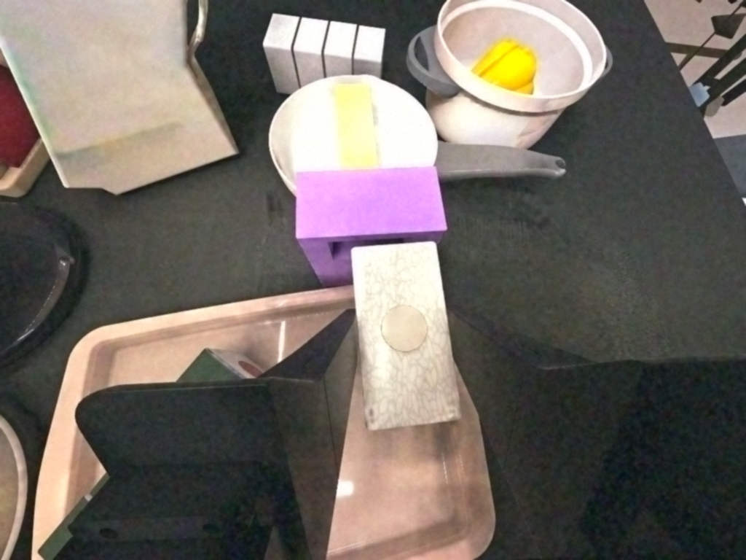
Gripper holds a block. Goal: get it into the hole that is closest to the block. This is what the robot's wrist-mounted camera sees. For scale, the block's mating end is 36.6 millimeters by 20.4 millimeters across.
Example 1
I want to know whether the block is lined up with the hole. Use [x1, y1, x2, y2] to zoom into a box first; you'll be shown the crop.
[250, 160, 560, 470]
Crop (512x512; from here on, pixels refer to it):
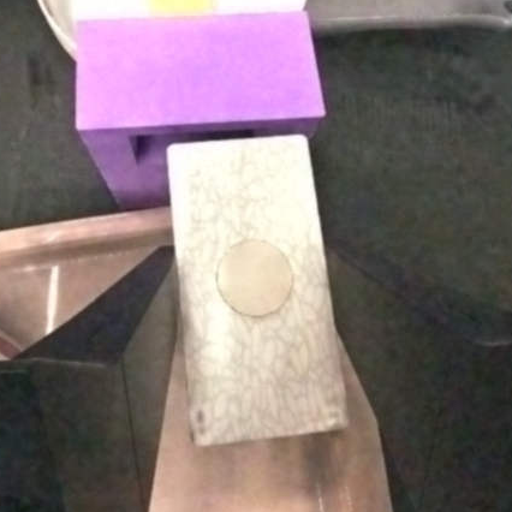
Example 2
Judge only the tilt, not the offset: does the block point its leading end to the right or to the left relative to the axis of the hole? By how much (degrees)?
1° left
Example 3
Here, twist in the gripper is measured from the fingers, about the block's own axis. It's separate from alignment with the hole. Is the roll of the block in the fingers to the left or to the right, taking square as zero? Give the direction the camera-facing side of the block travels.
right
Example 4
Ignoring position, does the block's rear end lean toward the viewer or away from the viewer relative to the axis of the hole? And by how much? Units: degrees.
5° away
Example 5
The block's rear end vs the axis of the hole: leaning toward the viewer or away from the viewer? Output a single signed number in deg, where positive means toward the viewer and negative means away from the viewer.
-5
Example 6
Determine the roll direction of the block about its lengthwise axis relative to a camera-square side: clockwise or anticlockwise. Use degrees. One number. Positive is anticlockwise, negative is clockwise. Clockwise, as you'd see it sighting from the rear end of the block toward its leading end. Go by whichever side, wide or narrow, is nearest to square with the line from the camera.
-9
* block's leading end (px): [232, 151]
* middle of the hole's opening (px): [198, 148]
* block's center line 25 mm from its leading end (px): [242, 240]
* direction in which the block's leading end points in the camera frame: [-0.09, -0.97, 0.21]
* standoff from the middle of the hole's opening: 3.1 mm
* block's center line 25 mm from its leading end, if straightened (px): [242, 238]
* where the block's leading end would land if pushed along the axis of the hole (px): [231, 140]
